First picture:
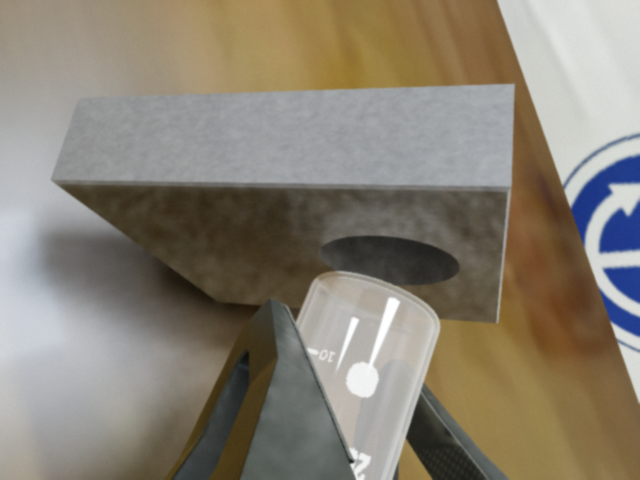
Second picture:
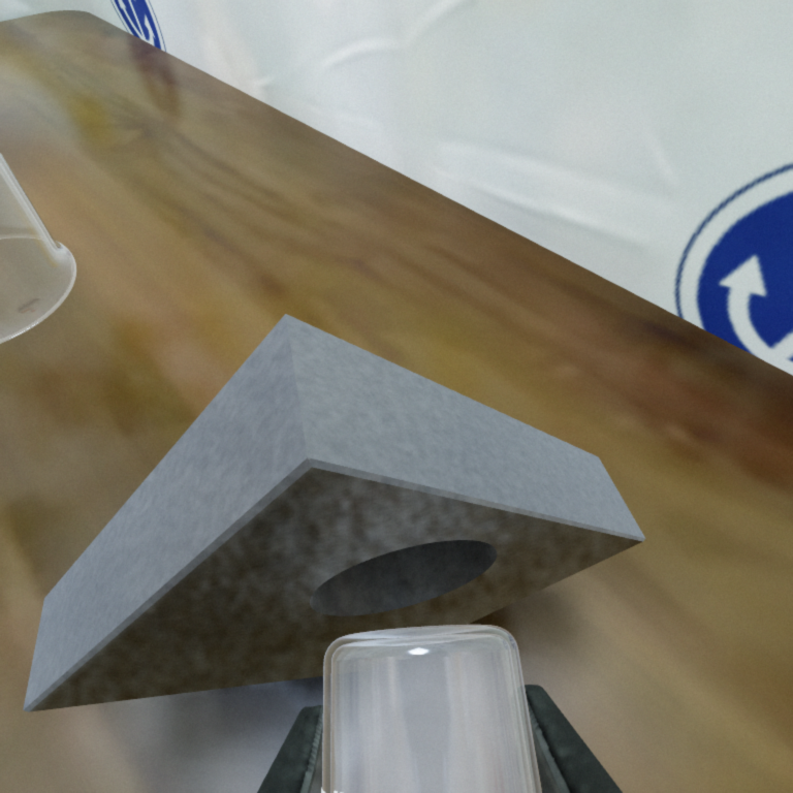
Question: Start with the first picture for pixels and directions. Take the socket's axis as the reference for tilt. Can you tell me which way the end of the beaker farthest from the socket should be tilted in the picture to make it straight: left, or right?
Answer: Right
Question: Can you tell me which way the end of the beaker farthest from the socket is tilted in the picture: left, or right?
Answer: Left
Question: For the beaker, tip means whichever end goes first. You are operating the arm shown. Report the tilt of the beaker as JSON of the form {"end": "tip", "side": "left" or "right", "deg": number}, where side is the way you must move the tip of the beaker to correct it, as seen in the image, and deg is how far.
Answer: {"end": "tip", "side": "left", "deg": 13}
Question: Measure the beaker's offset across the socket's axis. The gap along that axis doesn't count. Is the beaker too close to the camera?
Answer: No.
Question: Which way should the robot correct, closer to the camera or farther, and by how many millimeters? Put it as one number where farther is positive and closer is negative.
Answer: -2.5 mm
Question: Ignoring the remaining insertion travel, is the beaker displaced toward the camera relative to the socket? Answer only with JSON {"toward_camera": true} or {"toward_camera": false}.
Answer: {"toward_camera": false}
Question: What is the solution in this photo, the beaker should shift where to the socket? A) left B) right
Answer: B
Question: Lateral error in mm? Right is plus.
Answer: -1.4 mm
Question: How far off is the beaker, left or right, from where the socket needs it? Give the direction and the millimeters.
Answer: 1.4 mm left
